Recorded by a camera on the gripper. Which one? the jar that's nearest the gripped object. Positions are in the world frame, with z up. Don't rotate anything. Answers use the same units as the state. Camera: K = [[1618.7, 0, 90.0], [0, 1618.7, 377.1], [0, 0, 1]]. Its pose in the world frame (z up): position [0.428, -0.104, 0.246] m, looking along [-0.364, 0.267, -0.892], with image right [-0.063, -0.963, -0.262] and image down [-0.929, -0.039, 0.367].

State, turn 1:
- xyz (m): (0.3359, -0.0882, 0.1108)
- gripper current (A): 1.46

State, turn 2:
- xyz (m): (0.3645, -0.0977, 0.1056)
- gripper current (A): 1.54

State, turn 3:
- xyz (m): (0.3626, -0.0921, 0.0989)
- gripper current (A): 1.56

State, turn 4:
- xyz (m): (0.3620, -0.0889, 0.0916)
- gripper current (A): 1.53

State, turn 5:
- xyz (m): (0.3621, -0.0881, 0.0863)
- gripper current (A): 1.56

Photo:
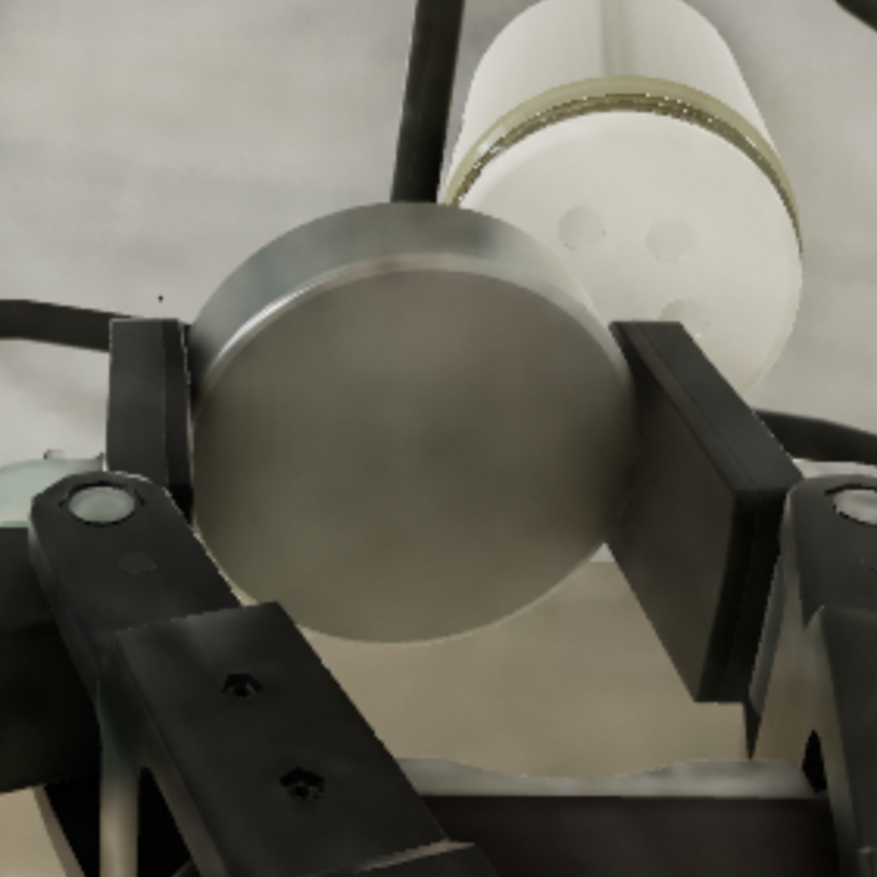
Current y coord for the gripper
-0.0881
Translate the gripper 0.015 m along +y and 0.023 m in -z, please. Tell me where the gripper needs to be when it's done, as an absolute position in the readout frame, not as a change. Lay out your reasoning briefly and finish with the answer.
Now at (0.3621, -0.0881, 0.0863)
Move by (0.0000, 0.0150, -0.0230)
x: 0.3621 + 0.0000 = 0.3621
y: -0.0881 + 0.0150 = -0.0731
z: 0.0863 - 0.0230 = 0.0633
Final answer: (0.3621, -0.0731, 0.0633)
